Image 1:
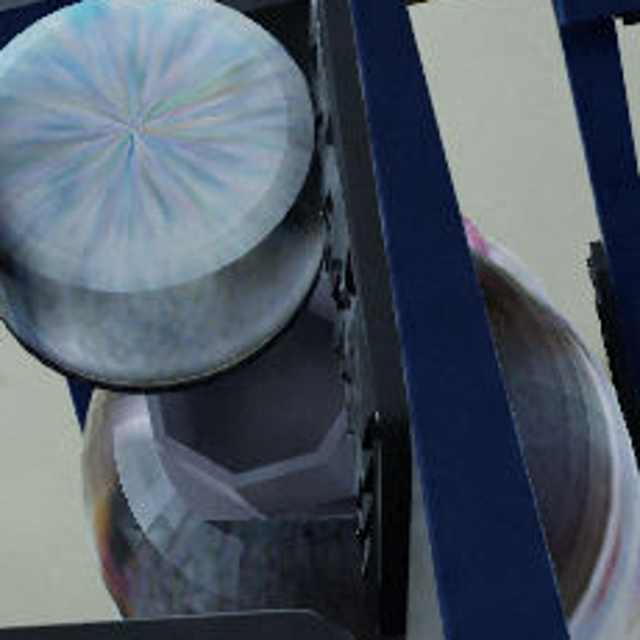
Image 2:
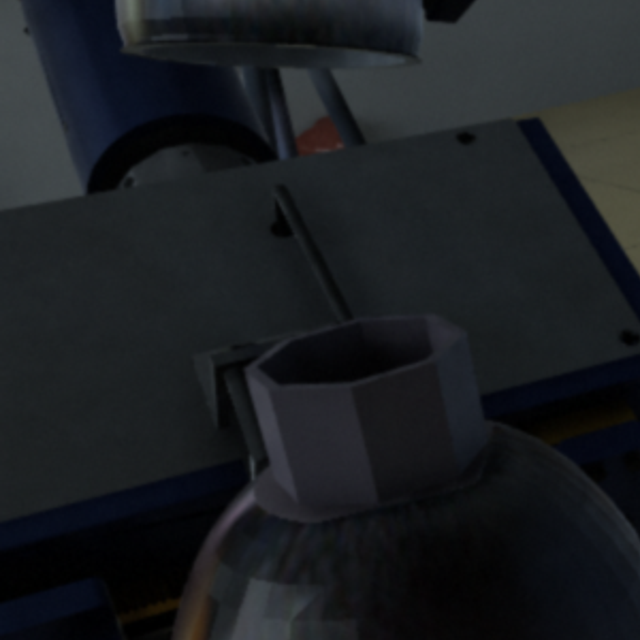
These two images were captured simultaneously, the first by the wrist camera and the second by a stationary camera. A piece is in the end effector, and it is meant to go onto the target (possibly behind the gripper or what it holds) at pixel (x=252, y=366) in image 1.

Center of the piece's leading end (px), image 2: (276, 57)
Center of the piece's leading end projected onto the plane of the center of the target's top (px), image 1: (241, 346)
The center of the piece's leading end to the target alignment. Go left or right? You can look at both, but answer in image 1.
Right
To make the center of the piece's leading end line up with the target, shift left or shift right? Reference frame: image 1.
Right
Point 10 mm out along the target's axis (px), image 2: (337, 268)
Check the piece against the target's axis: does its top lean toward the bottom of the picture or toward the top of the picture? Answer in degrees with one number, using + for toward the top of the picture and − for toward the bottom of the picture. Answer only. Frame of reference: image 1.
+8.9
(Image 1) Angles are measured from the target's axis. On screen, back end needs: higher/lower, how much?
Lower, 8.9°
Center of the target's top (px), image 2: (355, 348)
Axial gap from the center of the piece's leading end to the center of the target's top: 33.8 mm
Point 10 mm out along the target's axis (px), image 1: (229, 338)
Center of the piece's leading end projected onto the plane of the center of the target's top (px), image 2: (343, 345)
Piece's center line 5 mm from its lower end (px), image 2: (273, 9)
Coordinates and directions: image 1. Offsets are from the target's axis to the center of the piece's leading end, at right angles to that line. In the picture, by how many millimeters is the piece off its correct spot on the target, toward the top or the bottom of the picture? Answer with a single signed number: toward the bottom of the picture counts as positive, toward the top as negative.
-2.4 mm
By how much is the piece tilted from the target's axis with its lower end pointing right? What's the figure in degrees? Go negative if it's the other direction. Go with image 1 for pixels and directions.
-10.6
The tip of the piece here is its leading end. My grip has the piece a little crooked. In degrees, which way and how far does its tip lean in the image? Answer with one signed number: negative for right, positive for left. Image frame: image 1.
10.6°
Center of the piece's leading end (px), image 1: (153, 237)
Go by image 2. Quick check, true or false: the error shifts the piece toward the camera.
False
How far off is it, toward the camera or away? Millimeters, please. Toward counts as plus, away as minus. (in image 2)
-2.3 mm
